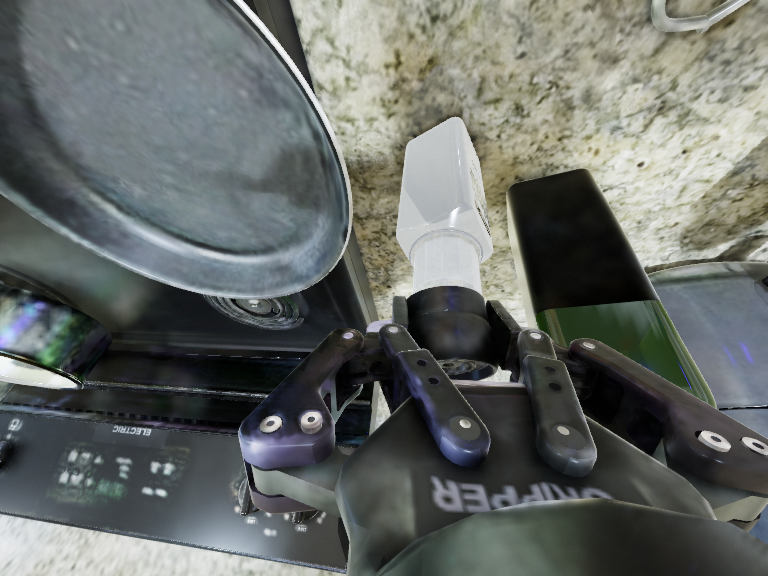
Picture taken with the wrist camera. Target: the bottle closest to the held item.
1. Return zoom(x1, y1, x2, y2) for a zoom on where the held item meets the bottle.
zoom(390, 220, 550, 380)
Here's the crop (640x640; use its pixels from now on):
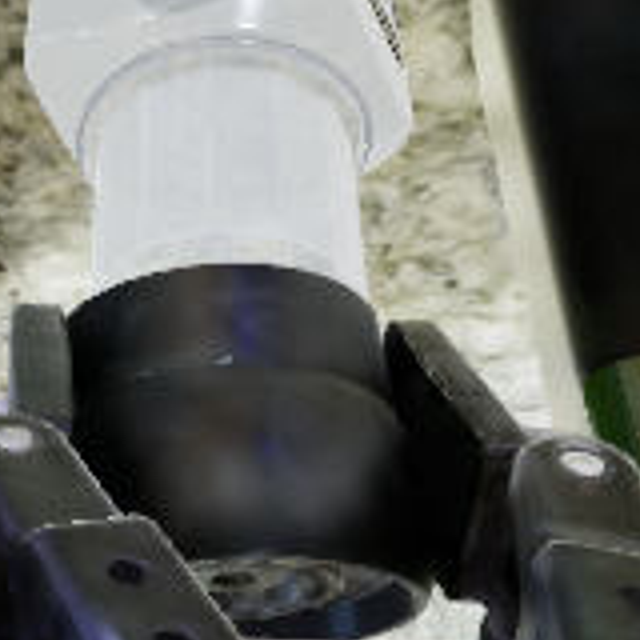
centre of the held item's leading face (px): (211, 345)
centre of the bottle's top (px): (223, 312)
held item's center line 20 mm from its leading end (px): (223, 474)
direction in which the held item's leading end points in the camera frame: [0.02, -0.85, 0.52]
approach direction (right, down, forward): [0.11, -0.80, 0.59]
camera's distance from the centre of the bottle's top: 18.2 cm
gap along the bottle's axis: 7.0 mm
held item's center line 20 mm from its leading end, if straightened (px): (213, 468)
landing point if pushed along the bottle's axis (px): (210, 306)
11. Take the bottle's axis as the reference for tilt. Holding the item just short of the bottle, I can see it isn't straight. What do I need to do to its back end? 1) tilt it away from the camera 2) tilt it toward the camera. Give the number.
2
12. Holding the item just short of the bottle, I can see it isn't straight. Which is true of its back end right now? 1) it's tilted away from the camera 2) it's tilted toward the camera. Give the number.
1
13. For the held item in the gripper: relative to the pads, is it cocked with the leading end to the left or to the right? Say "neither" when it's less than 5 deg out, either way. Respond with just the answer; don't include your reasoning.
neither
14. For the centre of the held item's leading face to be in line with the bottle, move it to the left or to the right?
right
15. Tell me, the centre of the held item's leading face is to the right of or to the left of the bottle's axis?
left
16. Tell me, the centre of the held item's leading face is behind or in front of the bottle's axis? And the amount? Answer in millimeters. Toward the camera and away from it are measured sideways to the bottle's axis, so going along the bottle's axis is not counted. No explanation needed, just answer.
in front, 1.5 mm
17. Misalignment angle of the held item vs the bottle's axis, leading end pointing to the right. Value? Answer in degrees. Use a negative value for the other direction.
-4
